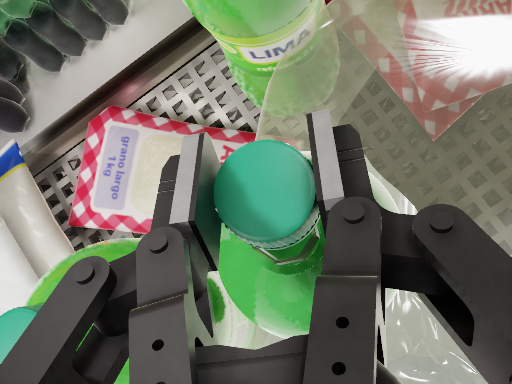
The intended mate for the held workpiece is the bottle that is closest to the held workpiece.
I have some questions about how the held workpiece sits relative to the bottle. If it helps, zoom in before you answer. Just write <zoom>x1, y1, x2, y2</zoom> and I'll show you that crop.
<zoom>200, 100, 380, 280</zoom>
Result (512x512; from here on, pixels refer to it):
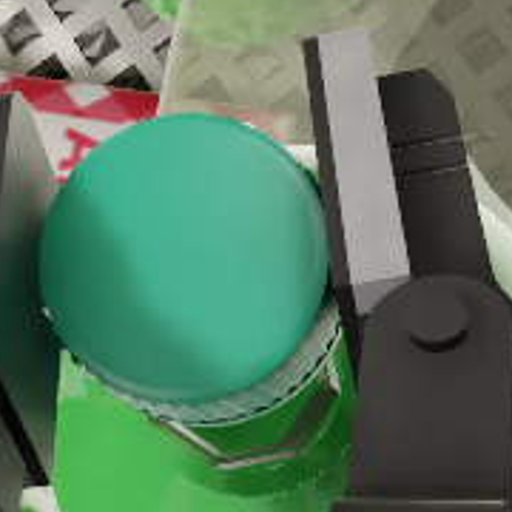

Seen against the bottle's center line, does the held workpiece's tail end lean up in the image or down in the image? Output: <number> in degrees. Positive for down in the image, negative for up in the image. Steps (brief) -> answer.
Leading end at x=208, y=283
10 mm back along its center line: x=191, y=266
If it were straight, that would be at x=191, y=269
The difference has a component of 3.2 px up in the image
At about 9.5 px/mm, that's 3.2 / 9.5 = 0.3 mm
Its tail end leans asin(0.3 / 10) = 2° that way, so its leading end points down in the image
Final answer: -2

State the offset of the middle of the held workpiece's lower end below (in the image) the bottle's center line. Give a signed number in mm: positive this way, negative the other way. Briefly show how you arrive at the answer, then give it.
Leading end at x=208, y=283, bottle at x=231, y=366
Gap along the axis ≈ 31.0 mm
Pushed straight on, it lands at x=250, y=319
Its miss has a component of 45.8 px up in the image
Scale that way ≈ 7.69 px/mm
Offset = 45.8 / 7.69 = 6.0 mm
Final answer: -6.0

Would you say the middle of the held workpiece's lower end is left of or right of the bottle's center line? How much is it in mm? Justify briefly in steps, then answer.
Leading end at x=208, y=283, bottle at x=231, y=366
Gap along the axis ≈ 31.0 mm
Pushed straight on, it lands at x=250, y=319
Its miss has a component of 19.7 px right
Scale that way ≈ 7.65 px/mm
Offset = 19.7 / 7.65 = 2.6 mm
Final answer: right, 2.6 mm
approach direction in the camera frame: [0.21, 0.16, 0.96]
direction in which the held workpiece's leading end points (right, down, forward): [0.20, 0.20, 0.96]
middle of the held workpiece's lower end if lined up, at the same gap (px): x=185, y=338
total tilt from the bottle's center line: 2 deg
